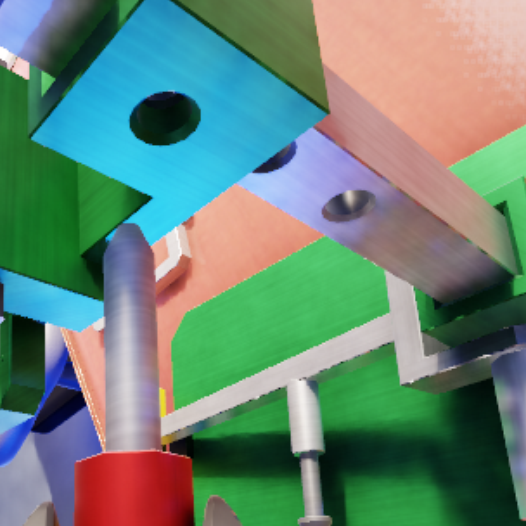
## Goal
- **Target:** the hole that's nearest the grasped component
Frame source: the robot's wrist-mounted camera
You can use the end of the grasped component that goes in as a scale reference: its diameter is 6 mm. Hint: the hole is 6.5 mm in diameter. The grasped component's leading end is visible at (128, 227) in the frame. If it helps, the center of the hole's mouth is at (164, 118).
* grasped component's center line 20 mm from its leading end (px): (132, 385)
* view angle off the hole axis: 47 deg
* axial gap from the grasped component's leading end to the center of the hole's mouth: 12.8 mm
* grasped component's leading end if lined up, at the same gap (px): (171, 210)
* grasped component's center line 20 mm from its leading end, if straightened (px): (136, 385)
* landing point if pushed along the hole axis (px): (123, 138)
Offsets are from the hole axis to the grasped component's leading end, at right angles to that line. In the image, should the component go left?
No
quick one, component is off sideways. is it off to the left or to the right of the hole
to the left
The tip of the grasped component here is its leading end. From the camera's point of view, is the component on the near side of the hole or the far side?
The far side.
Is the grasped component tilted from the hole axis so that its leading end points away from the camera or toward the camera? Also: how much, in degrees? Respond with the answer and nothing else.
away, 1 deg
